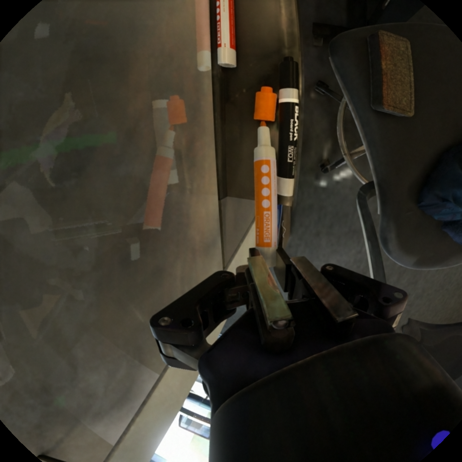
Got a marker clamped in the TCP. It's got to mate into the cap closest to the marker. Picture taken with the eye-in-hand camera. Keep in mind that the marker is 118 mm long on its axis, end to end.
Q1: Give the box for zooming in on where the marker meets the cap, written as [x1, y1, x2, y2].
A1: [220, 100, 320, 200]
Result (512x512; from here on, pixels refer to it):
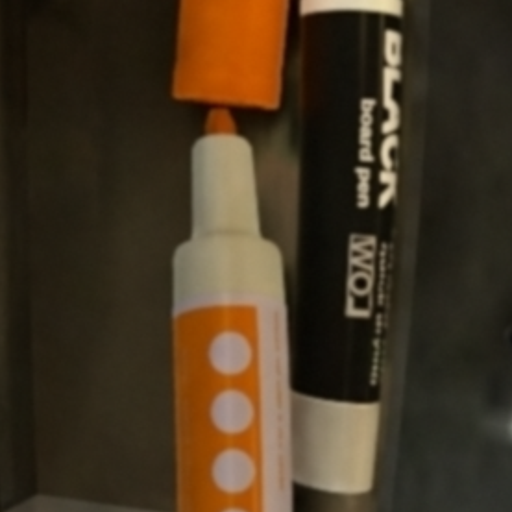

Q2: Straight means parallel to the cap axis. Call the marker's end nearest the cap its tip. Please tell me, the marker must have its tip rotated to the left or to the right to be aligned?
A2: To the right.

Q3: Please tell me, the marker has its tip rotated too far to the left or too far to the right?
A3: Too far to the left.

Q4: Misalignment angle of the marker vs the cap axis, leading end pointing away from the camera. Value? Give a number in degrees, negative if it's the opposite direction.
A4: 25.0

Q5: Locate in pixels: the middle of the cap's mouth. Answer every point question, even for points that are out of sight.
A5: (225, 102)

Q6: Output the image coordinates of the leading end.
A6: (219, 110)

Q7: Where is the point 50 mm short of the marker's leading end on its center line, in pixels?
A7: (232, 407)

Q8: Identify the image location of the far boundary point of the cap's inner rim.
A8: (225, 103)

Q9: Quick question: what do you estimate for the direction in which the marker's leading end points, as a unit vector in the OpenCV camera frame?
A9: [-0.01, -1.00, -0.06]

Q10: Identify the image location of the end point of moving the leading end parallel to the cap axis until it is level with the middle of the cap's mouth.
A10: (220, 99)

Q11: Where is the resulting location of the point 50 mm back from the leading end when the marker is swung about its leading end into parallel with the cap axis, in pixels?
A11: (189, 401)
